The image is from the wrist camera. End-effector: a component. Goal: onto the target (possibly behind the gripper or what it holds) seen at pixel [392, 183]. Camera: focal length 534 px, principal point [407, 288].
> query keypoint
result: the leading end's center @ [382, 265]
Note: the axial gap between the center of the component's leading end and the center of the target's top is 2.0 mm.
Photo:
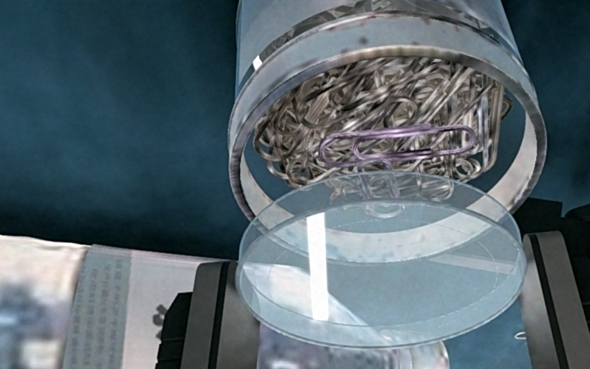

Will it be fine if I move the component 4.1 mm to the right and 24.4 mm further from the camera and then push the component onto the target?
No. That move goes the wrong way. Swing the component's back end 3.3 deg to the right, pivoting on its leading end. Move the component 4.1 mm to the right and 24.4 mm nearer to the camera. Then guide it straight on.

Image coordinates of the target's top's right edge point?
[546, 163]

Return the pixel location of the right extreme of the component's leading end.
[520, 253]

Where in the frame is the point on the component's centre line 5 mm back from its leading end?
[383, 284]

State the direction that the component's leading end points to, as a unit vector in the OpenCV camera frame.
[-0.07, -0.87, 0.50]

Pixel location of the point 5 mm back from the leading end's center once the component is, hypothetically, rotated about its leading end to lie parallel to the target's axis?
[385, 284]

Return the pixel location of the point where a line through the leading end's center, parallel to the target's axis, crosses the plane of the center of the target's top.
[381, 257]
